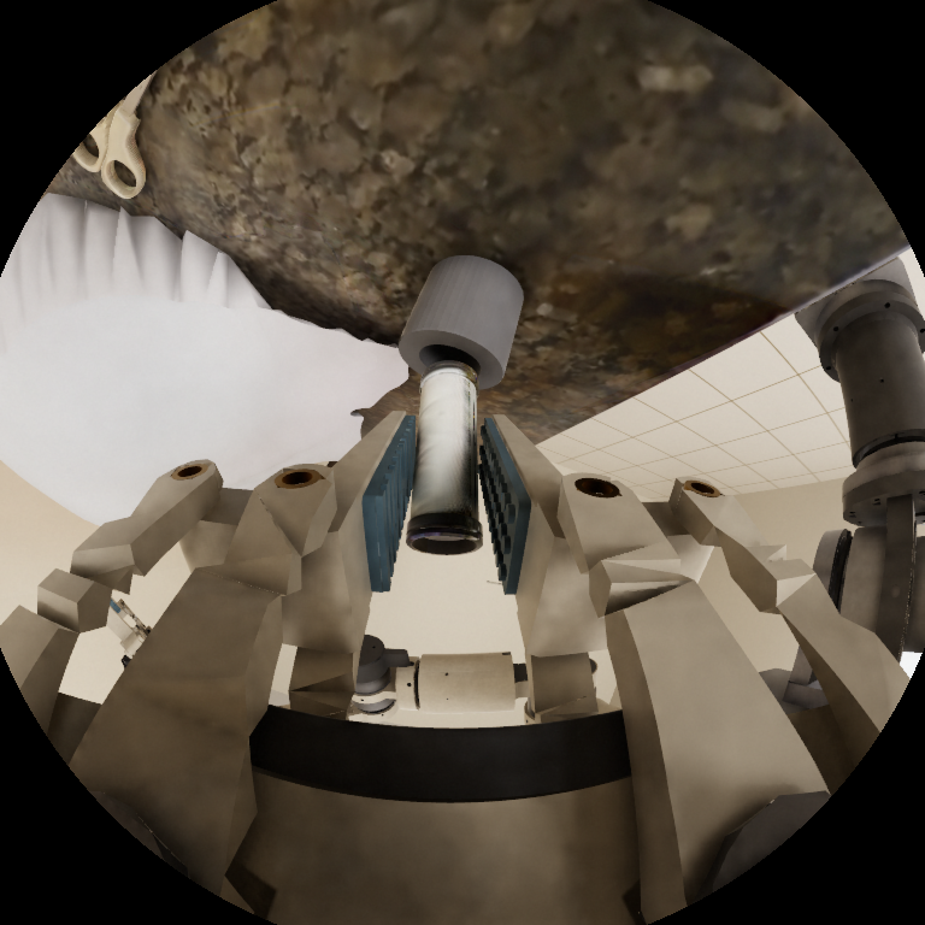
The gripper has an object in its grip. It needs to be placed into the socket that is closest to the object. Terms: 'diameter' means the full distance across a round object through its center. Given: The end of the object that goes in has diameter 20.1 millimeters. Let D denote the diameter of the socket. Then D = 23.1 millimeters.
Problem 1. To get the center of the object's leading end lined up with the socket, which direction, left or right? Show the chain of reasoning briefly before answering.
Leading end at (449, 380), socket at (449, 363)
Gap along the axis ≈ 7.1 mm
Pushed straight in, it lands at (455, 363)
Its miss has a component of 5.6 px right
Scale that way ≈ 2.79 px/mm
Offset = 5.6 / 2.79 = 2.0 mm
Answer: left
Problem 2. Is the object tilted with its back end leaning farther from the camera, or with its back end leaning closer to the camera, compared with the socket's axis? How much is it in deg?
closer, 20 deg
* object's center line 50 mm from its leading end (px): (445, 515)
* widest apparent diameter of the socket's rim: 64 px
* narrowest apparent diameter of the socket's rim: 30 px
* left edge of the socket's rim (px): (418, 353)
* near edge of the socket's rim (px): (454, 347)
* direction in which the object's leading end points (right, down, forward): [0.00, -0.86, 0.52]
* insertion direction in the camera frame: [0.27, -0.94, 0.23]
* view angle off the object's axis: 45 deg
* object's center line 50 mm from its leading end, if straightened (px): (405, 520)
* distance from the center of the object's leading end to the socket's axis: 2.1 mm
